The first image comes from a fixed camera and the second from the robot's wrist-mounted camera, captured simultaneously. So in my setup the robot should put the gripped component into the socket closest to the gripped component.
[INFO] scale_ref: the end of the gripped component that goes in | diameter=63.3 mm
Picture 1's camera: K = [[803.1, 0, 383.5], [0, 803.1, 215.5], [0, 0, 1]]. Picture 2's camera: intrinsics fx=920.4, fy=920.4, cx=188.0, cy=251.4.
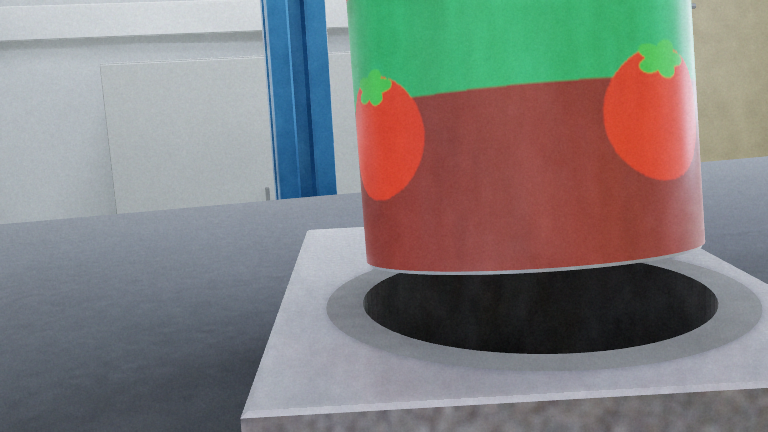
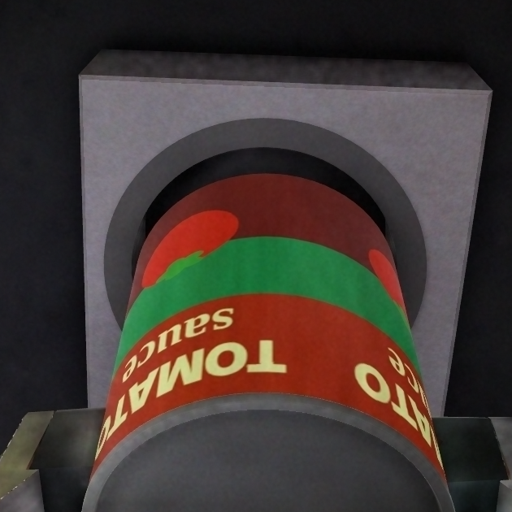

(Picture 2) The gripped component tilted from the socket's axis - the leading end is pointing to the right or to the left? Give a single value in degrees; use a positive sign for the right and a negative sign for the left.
-1

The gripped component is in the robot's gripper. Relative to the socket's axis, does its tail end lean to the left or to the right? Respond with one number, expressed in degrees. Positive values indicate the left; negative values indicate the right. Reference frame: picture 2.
-1

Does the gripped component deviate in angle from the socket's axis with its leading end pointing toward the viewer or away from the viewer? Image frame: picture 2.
Toward

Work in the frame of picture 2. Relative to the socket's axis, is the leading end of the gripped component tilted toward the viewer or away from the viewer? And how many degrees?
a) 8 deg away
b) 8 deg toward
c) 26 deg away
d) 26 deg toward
b

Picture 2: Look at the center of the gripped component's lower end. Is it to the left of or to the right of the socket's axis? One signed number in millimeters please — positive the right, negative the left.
+0.6

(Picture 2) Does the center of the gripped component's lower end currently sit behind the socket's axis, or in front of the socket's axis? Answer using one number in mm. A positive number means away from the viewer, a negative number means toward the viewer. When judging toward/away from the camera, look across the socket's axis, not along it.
0.0
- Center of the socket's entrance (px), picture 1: (533, 293)
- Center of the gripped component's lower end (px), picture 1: (529, 251)
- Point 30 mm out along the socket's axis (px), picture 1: (530, 140)
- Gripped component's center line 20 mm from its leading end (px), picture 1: (522, 148)
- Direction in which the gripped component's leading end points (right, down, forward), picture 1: [0.08, 1.00, 0.05]
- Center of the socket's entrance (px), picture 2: (262, 274)
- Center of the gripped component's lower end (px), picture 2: (264, 289)
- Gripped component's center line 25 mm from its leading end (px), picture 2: (264, 351)
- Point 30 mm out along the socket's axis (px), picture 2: (260, 330)
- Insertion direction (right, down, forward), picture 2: [0.09, -0.39, 0.92]
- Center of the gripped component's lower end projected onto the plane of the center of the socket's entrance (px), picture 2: (264, 275)
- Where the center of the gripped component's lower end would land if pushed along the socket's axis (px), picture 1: (530, 293)

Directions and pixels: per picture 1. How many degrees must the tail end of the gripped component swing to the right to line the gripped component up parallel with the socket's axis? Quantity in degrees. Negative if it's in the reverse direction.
+3

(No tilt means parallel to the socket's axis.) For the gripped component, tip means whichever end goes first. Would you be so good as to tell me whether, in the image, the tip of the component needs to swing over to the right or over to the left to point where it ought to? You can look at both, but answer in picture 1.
It needs to swing 3° over to the left.

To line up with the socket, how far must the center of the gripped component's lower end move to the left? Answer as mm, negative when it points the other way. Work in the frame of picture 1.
-0.6

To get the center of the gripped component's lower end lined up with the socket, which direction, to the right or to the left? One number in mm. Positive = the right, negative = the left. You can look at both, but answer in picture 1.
+0.6
